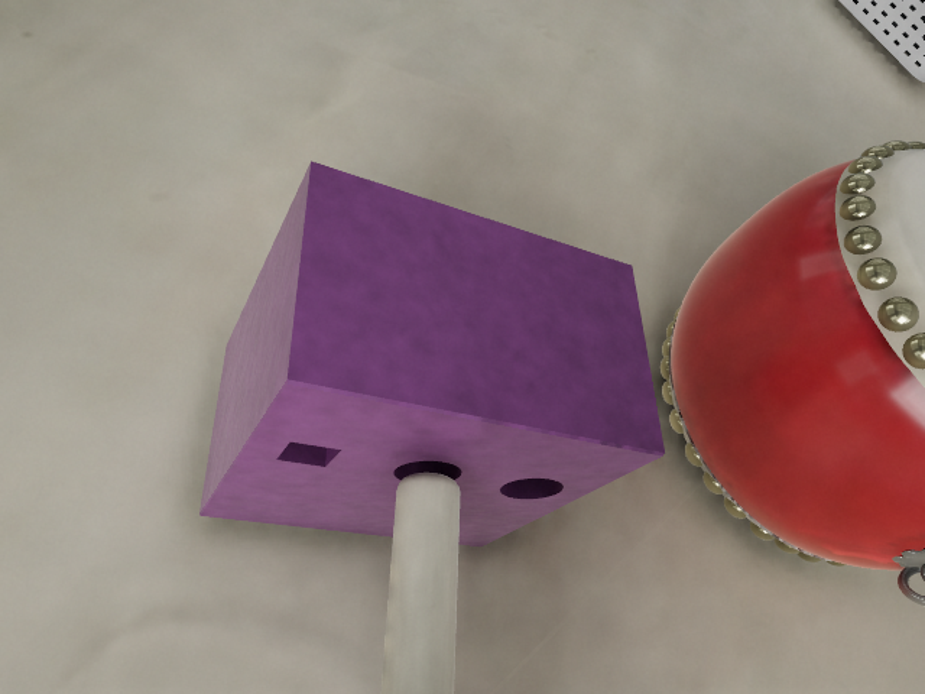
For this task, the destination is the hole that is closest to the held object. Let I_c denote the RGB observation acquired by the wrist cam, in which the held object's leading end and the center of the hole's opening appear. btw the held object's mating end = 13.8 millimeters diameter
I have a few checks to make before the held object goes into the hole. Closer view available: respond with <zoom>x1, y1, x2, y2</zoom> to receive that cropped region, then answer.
<zoom>330, 374, 650, 694</zoom>
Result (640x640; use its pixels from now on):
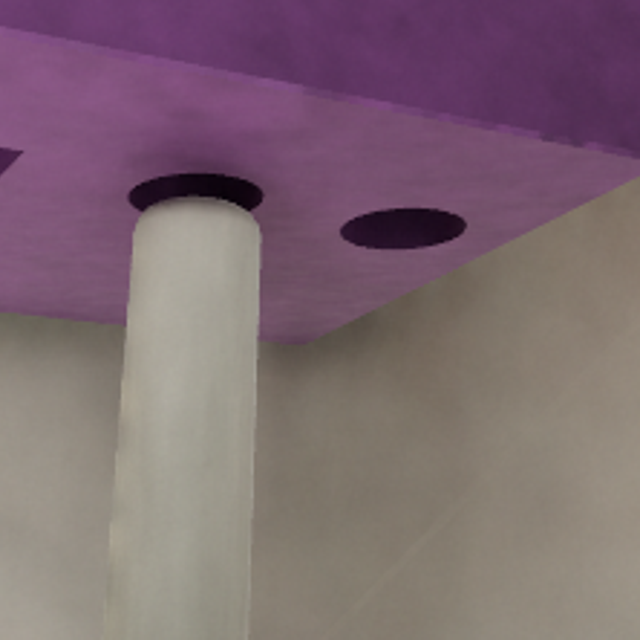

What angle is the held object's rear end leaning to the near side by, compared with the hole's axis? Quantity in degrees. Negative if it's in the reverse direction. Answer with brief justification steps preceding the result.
If it were straight, the held object would be seen about 71° from end-on
It's seen about 70° from end-on
Its rear end leans 71 - 70 = 1° to the near side, so its leading end points to the far side
So: 1

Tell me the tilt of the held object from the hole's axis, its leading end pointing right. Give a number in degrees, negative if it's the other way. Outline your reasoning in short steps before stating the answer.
Leading end at [198, 211]
30 mm back along its center line: [182, 502]
If it were straight, that would be at [199, 503]
The difference has a component of 16.0 px left
At about 10.14 px/mm, that's 16.0 / 10.14 = 1.6 mm
Its rear end leans asin(1.6 / 30) = 3° that way, so its leading end points right
So: 3

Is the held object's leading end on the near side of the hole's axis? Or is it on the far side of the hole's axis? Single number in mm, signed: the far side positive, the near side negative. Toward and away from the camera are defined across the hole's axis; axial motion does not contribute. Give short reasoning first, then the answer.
Leading end at [198, 211], hole at [196, 197]
Gap along the axis ≈ 4.3 mm
Pushed straight in, it lands at [198, 173]
Its miss has a component of 23.8 px to the near side
Scale that way ≈ 3.15 px/mm
Offset = 23.8 / 3.15 = 7.6 mm
So: -7.6
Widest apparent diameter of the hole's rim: 135 px
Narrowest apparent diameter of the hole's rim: 47 px
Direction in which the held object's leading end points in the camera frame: [0.03, -0.86, 0.51]
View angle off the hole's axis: 70°
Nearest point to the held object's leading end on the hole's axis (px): [196, 234]
